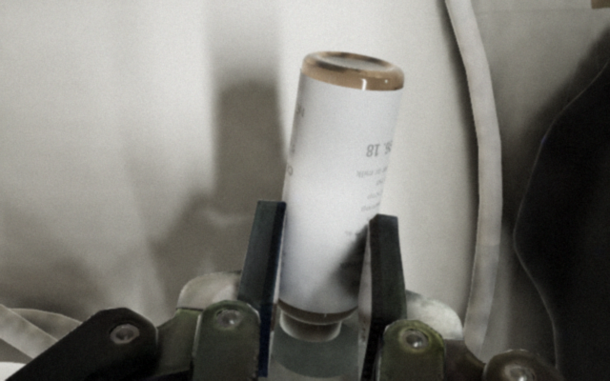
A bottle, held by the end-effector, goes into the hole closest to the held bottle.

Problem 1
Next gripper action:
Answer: Tilt the bottle's tail end 2° to the left and 5° toward the viewer, pivoting on its leading end. Shift the bottle 2.3 mm to the right and 5.5 mm toward the viewer. Then push it straight in.
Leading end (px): (309, 324)
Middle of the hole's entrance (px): (316, 344)
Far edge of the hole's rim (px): (319, 316)
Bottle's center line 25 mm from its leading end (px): (324, 239)
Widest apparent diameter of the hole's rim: 97 px
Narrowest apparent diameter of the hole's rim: 62 px
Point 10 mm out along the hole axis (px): (320, 313)
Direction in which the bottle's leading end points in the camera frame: [-0.14, 0.92, 0.36]
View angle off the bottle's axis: 58°
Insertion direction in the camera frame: [-0.10, 0.89, 0.44]
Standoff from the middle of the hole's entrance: 1.9 mm
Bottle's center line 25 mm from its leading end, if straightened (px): (320, 242)
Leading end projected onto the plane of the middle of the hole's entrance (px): (309, 330)
